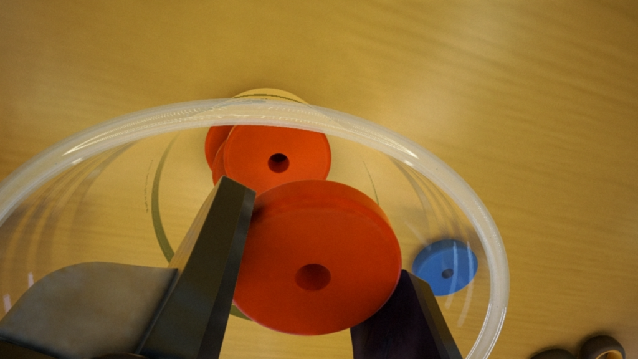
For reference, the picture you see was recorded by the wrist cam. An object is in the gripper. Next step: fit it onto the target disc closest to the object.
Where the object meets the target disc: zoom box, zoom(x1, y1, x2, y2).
zoom(140, 10, 460, 330)
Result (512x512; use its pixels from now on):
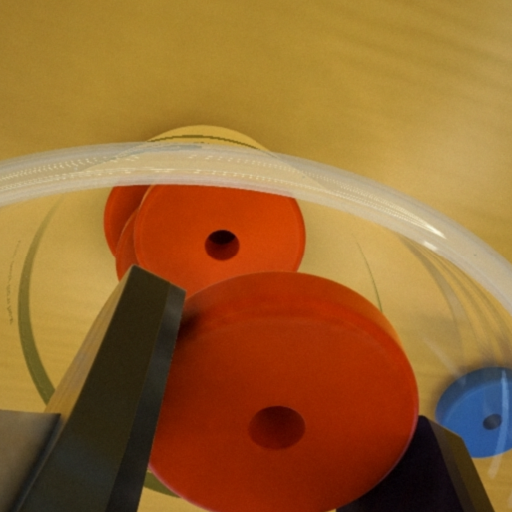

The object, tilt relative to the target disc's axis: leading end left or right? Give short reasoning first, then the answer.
Leading end at (274, 383)
10 mm back along its center line: (277, 433)
If it were straight, that would be at (282, 433)
The difference has a component of 4.9 px left
At about 7.82 px/mm, that's 4.9 / 7.82 = 0.6 mm
Its back end leans asin(0.6 / 10) = 3° that way, so its leading end points right
=> right

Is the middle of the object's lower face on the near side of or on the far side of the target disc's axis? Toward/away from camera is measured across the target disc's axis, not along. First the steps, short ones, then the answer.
Leading end at (274, 383), target disc at (221, 245)
Gap along the axis ≈ 47.4 mm
Pushed straight on, it lands at (252, 245)
Its miss has a component of 3.0 px to the far side
Scale that way ≈ 4.14 px/mm
Offset = 3.0 / 4.14 = 0.7 mm
=> far side

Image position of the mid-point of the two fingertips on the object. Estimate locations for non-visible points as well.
(272, 402)

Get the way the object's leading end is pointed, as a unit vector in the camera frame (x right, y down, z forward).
[-0.06, -0.47, 0.88]

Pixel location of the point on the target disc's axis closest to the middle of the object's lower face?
(227, 384)
